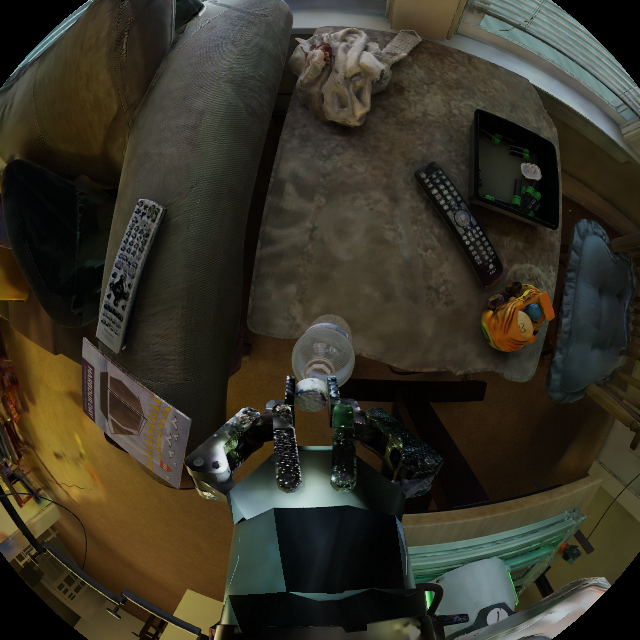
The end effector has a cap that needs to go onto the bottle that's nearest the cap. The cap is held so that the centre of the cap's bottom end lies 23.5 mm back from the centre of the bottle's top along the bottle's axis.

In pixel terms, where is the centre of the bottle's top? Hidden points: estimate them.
[318, 378]
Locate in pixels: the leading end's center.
[311, 391]
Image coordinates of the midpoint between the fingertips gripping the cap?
[311, 387]
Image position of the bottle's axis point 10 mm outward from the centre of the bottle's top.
[316, 382]
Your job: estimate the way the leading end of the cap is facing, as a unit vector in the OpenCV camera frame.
[-0.04, -0.47, 0.88]
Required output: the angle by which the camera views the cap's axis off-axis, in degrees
43°
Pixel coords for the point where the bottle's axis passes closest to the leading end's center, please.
[315, 388]
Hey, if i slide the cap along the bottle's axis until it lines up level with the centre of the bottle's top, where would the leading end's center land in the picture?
[314, 380]
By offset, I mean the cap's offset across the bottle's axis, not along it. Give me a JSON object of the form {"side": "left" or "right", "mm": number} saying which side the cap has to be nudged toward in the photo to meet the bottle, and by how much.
{"side": "right", "mm": 2.0}
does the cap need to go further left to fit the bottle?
no
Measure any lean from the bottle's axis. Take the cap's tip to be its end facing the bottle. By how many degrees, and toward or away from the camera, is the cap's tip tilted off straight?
17 degrees, toward the camera.
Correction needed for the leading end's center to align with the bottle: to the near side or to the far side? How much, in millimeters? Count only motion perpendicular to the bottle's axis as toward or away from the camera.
Near side, 2.7 mm
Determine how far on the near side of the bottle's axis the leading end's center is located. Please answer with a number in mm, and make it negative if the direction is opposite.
-2.7
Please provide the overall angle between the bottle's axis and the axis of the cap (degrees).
21°
